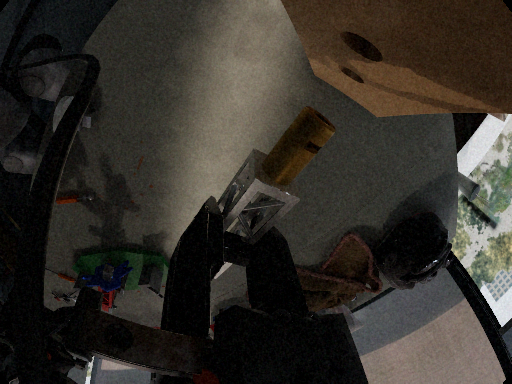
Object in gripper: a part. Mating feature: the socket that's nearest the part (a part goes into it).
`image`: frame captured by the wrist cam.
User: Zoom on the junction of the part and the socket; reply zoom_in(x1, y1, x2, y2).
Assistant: zoom_in(140, 0, 410, 270)
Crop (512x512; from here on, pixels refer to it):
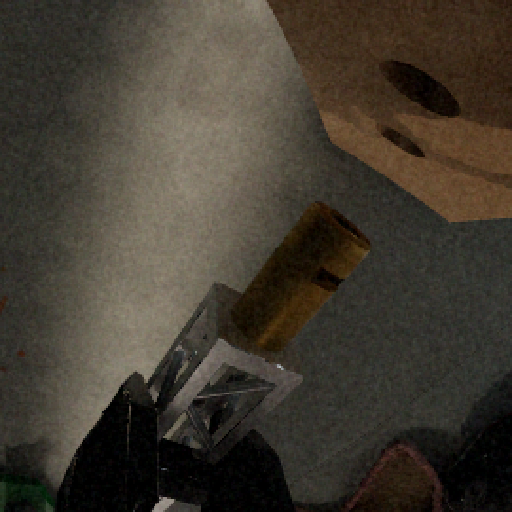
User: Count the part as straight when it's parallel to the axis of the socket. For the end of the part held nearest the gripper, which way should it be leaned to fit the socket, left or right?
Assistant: right
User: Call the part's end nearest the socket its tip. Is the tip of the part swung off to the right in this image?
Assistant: Yes.
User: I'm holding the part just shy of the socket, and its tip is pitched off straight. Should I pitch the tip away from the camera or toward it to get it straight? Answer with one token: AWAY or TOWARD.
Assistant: AWAY
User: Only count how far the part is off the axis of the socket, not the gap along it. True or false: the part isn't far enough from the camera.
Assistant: True
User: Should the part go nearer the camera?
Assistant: No
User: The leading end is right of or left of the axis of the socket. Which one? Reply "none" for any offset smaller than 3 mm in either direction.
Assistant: none
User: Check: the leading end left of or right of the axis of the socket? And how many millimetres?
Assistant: right, 1.6 mm
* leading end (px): (344, 222)
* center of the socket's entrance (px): (419, 88)
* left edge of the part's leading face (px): (314, 198)
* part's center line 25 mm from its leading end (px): (272, 310)
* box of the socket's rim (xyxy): [379, 59, 460, 117]
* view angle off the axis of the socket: 69 deg
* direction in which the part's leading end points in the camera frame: [0.52, -0.64, -0.57]
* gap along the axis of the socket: 32.9 mm
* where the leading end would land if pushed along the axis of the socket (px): (428, 90)
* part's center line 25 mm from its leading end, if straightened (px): (278, 323)
